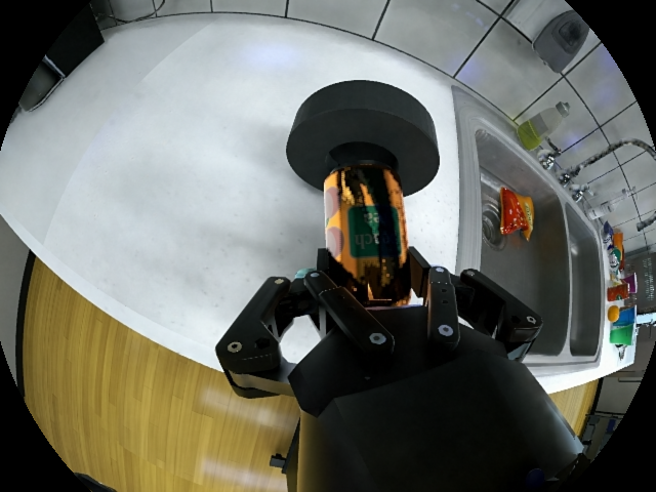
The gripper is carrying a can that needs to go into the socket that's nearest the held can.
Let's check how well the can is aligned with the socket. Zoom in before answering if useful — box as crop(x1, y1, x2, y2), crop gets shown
crop(260, 100, 510, 350)
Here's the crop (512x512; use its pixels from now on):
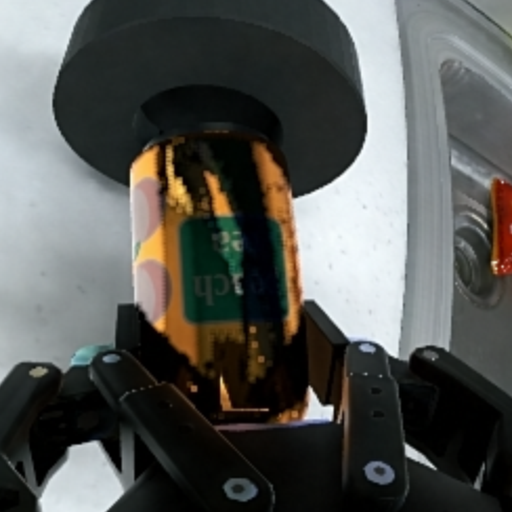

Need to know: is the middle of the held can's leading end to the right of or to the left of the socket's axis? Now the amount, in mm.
right, 0.2 mm

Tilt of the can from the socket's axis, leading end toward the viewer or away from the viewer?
toward

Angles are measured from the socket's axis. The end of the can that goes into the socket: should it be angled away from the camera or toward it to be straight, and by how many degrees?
Away from the camera, 8°

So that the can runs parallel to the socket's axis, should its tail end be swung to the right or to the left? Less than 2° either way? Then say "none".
left

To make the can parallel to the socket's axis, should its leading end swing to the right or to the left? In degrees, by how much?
right, 9°

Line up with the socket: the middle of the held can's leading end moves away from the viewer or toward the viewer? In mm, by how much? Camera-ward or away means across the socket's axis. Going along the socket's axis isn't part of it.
away, 2.8 mm

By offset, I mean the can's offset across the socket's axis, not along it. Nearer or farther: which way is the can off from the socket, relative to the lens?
Nearer

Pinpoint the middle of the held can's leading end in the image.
(207, 152)

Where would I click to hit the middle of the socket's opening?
(208, 134)

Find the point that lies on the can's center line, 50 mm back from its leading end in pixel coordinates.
(217, 285)

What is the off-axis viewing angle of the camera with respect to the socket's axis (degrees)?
54°

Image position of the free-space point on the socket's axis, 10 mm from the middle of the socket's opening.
(206, 156)

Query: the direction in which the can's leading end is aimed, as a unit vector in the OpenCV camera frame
[-0.04, -0.99, 0.16]

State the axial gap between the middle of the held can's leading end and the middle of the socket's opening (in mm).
10.4 mm

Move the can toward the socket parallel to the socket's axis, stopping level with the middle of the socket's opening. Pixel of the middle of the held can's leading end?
(209, 130)

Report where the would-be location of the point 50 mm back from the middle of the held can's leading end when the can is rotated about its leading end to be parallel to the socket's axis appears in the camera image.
(194, 279)
